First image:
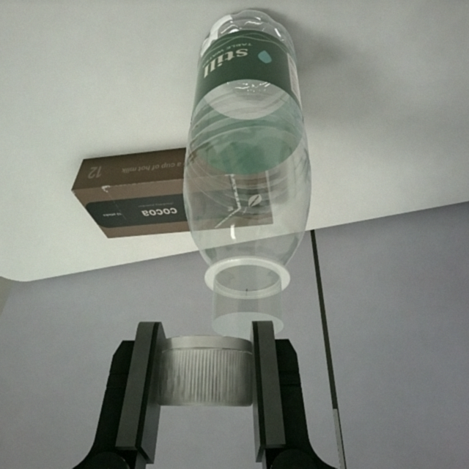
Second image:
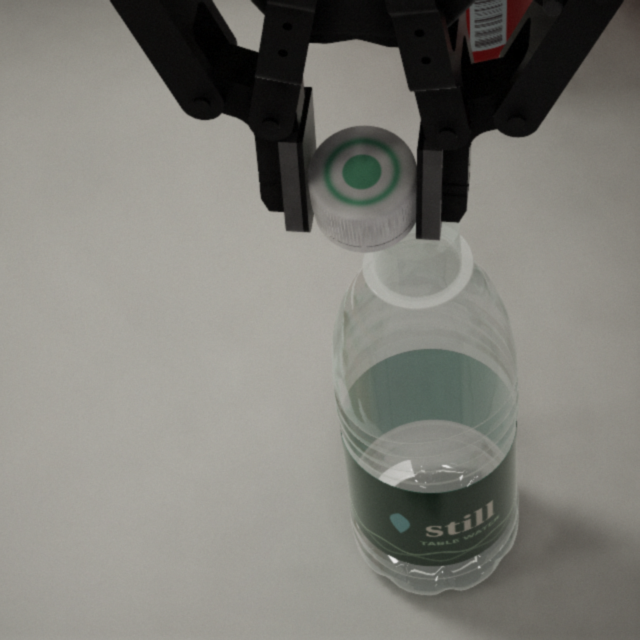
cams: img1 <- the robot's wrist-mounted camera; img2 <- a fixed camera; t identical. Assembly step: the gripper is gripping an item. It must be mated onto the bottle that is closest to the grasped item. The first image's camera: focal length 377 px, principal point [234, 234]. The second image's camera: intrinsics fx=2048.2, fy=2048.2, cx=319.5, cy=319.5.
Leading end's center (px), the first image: [207, 342]
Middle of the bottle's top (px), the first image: [247, 326]
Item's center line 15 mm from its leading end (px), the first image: [205, 390]
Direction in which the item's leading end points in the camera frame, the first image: [0.01, -0.91, 0.42]
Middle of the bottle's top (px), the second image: [415, 224]
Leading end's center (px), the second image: [366, 205]
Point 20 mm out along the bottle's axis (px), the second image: [412, 180]
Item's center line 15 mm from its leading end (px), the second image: [363, 179]
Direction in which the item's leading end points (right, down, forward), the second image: [0.09, 0.42, 0.90]
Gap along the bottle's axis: 6.3 mm
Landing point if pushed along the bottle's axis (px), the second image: [368, 219]
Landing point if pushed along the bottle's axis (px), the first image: [208, 324]
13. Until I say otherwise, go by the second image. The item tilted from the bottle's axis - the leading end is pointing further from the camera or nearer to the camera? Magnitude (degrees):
Further, 10°
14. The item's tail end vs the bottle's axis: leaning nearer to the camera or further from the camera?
Nearer
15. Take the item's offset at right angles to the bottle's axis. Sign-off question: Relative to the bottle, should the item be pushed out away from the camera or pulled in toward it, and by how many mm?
In toward the camera, 3.2 mm
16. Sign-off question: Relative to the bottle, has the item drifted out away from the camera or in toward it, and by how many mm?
Out away from the camera, 3.2 mm
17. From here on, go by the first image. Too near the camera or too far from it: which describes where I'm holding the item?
Too near the camera.
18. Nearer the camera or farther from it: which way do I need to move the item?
Farther from it.
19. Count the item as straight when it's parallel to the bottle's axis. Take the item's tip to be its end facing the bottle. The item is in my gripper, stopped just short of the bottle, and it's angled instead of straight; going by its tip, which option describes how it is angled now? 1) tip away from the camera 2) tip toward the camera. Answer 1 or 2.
2
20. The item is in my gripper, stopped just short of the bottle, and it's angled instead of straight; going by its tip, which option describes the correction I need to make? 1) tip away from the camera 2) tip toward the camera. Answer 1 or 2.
1
